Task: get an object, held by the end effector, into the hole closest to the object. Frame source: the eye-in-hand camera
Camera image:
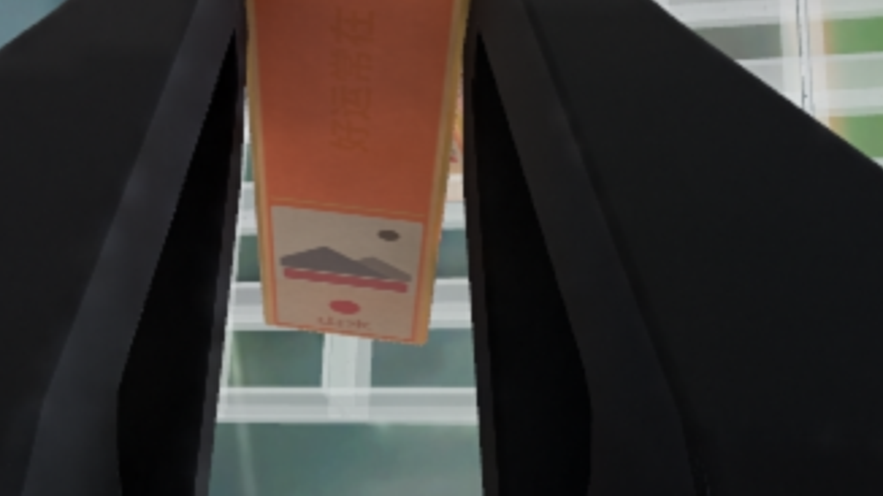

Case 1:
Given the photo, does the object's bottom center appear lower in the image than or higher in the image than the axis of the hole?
Lower
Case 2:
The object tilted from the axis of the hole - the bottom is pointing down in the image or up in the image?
Down
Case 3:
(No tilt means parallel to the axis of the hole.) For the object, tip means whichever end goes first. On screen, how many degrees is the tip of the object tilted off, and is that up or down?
4°, down
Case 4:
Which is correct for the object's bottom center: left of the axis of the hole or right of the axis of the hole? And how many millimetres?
0.5 mm left
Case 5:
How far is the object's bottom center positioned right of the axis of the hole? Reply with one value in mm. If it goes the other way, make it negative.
-0.5
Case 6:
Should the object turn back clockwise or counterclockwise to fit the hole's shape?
counterclockwise
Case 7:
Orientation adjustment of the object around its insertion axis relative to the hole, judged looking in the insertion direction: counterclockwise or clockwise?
counterclockwise
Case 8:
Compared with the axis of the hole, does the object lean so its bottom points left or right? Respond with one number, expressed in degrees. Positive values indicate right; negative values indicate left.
-14
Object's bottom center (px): (350, 289)
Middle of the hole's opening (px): (404, 335)
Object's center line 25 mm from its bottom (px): (353, 181)
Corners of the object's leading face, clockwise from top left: (277, 233), (436, 253), (426, 348), (262, 327)
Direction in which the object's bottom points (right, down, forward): [0.08, 0.50, 0.86]
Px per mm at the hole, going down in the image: 7.8
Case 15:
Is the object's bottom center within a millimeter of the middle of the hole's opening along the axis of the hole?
No
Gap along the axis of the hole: 28.7 mm
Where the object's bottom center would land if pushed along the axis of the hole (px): (402, 367)
